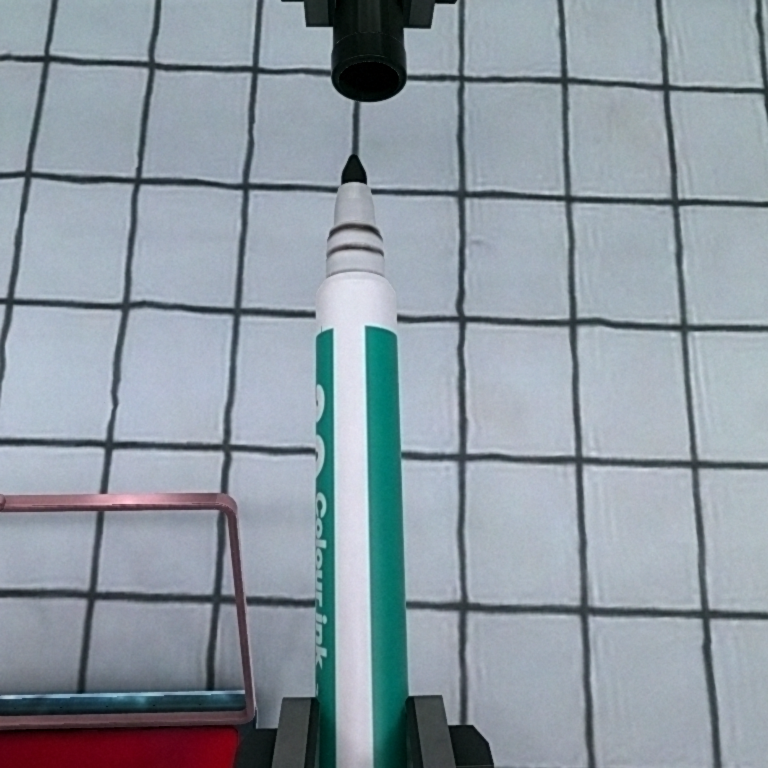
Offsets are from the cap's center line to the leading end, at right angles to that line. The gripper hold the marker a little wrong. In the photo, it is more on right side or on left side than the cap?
Left side
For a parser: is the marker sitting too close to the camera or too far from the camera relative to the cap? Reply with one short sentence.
It is too far from the camera.
